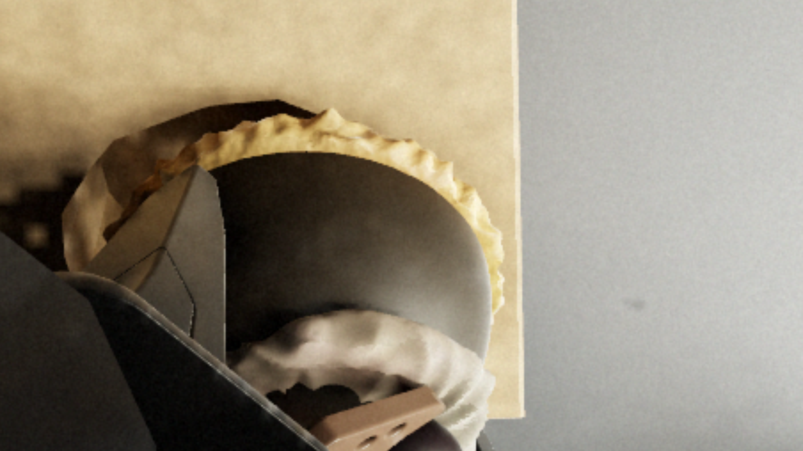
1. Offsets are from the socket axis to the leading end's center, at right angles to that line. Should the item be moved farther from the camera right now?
Yes
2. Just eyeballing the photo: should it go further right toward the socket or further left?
It should go further left.
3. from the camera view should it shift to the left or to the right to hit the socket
to the left
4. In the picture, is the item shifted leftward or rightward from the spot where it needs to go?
It's shifted rightward.
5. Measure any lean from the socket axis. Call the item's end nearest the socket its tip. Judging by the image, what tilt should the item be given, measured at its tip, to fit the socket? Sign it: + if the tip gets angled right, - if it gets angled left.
2.1°
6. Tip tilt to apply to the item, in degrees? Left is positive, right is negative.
-2.1°
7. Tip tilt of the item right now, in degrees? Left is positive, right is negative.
+2.1°
